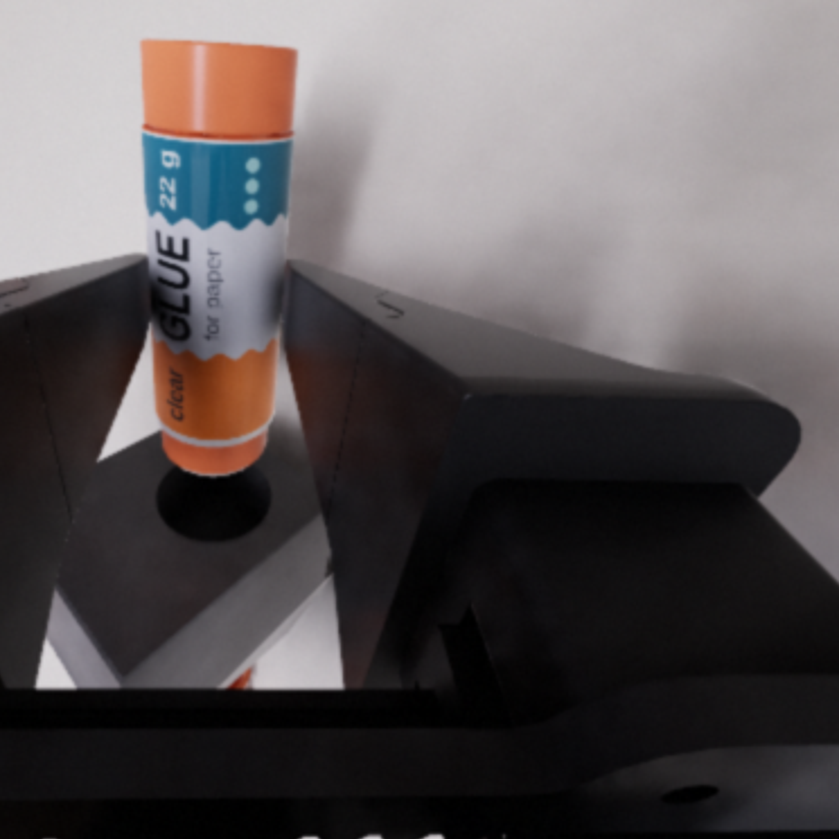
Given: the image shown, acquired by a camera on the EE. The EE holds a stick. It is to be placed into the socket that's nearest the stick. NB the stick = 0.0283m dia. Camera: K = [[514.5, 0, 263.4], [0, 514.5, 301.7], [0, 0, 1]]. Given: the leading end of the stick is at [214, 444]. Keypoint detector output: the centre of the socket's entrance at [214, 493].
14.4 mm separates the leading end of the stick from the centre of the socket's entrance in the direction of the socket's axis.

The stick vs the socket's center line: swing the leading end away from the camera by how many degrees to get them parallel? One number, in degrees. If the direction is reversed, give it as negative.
0
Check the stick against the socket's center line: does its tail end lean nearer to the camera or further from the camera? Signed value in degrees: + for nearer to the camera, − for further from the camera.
0
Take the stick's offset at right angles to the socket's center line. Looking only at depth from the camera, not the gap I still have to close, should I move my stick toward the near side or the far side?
Toward the near side.
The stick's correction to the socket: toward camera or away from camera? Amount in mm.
Toward camera, 2.0 mm.
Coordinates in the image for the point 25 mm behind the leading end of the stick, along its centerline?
[216, 358]
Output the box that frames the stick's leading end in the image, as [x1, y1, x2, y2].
[166, 414, 261, 479]
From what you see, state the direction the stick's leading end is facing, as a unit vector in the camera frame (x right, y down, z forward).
[-0.05, 0.90, 0.43]
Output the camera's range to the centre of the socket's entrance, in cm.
14.2 cm
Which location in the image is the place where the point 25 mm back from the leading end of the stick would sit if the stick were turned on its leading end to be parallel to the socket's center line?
[216, 358]
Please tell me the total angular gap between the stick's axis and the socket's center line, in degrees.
0
